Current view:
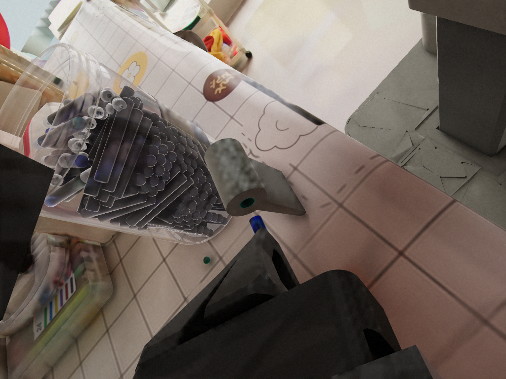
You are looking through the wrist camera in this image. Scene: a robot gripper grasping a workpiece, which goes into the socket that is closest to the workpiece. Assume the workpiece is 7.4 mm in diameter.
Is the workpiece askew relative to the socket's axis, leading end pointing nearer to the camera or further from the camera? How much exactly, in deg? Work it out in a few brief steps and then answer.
Leading end at (254, 218)
10 mm back along its center line: (261, 233)
If it were straight, that would be at (261, 233)
The difference has a component of 1.1 px further from the camera
At about 0.76 px/mm, that's 1.1 / 0.76 = 1.4 mm
Its rear end leans asin(1.4 / 10) = 8° that way, so its leading end points nearer to the camera
Final answer: Nearer, 8°
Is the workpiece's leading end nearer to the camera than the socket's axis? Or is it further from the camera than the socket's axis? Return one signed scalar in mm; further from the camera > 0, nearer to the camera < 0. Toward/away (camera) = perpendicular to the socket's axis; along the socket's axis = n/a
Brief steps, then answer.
Leading end at (254, 218), socket at (247, 203)
Gap along the axis ≈ 12.1 mm
Pushed straight in, it lands at (246, 201)
Its miss has a component of 1.7 px nearer to the camera
Scale that way ≈ 0.88 px/mm
Offset = 1.7 / 0.88 = 1.9 mm
Final answer: -1.9
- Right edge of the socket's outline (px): (254, 199)
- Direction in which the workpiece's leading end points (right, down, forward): [-0.40, -0.82, 0.41]
